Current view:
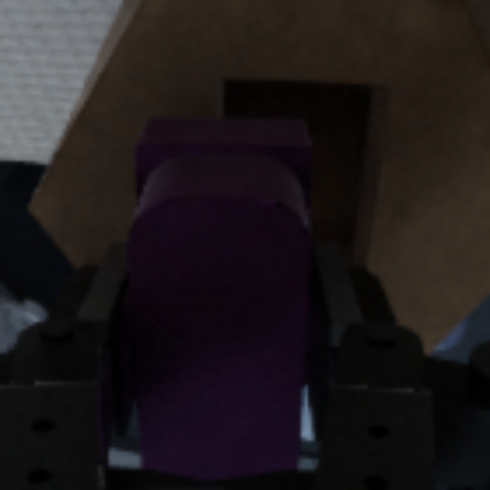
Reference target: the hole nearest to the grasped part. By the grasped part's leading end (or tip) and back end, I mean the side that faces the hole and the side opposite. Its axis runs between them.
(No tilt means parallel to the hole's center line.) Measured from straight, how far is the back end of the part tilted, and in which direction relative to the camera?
11°, toward the camera
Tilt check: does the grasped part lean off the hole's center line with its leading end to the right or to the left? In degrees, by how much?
left, 1°
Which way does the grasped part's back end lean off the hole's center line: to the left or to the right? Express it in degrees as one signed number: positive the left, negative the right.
-1
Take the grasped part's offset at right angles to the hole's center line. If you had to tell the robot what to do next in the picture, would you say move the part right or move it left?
I'd say move it right.
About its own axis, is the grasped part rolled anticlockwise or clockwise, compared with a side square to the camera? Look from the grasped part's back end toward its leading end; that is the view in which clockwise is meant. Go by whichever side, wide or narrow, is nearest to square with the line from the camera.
anticlockwise
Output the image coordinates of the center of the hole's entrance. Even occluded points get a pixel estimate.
[295, 219]
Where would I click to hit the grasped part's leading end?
[225, 264]
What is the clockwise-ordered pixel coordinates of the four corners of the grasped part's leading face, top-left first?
[145, 117], [305, 118], [293, 389], [157, 388]
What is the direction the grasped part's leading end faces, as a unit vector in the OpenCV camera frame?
[0.03, -0.39, 0.92]
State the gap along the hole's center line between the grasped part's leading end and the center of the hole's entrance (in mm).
17.3 mm
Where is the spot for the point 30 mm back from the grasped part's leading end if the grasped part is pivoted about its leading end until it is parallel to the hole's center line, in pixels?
[217, 367]
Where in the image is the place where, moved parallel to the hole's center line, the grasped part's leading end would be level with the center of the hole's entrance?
[228, 217]
